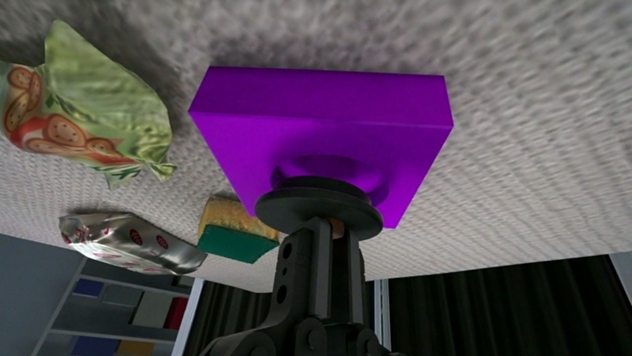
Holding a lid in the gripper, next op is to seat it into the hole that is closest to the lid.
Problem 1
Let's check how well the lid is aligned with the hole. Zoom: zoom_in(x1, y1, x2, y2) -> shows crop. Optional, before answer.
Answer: zoom_in(170, 0, 410, 240)
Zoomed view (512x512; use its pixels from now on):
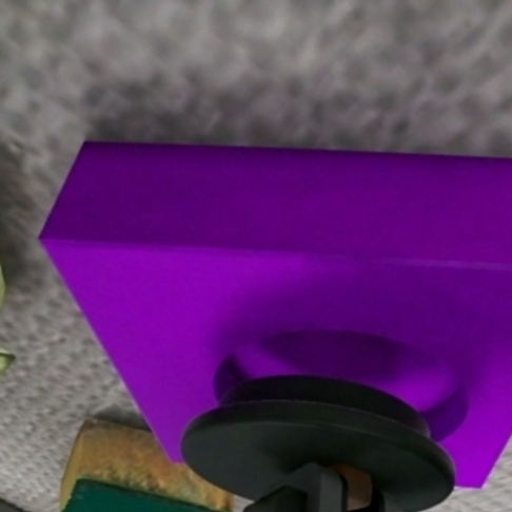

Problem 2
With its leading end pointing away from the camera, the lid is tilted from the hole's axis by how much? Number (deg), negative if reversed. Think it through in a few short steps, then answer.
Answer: If it were straight, the lid would be seen about 63° from end-on
It's seen about 67° from end-on
Its tail end leans 67 - 63 = 4° away from the camera, so its leading end points toward the camera
Final answer: -4

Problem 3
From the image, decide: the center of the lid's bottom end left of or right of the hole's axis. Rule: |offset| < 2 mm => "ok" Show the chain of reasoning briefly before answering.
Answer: Leading end at (321, 425), hole at (338, 405)
Gap along the axis ≈ 10.3 mm
Pushed straight in, it lands at (326, 386)
Its miss has a component of 14.3 px left
Scale that way ≈ 4.14 px/mm
Offset = 14.3 / 4.14 = 3.5 mm
Final answer: left

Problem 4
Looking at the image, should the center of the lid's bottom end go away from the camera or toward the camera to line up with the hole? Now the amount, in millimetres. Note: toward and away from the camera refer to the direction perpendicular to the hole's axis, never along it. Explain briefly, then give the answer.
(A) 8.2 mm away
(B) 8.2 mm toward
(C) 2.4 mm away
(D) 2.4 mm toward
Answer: Leading end at (321, 425), hole at (338, 405)
Gap along the axis ≈ 10.3 mm
Pushed straight in, it lands at (326, 386)
Its miss has a component of 16.9 px toward the camera
Scale that way ≈ 2.06 px/mm
Offset = 16.9 / 2.06 = 8.2 mm
Final answer: A

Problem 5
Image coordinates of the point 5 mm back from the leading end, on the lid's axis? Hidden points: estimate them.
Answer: (319, 446)

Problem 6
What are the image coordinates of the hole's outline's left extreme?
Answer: (214, 392)
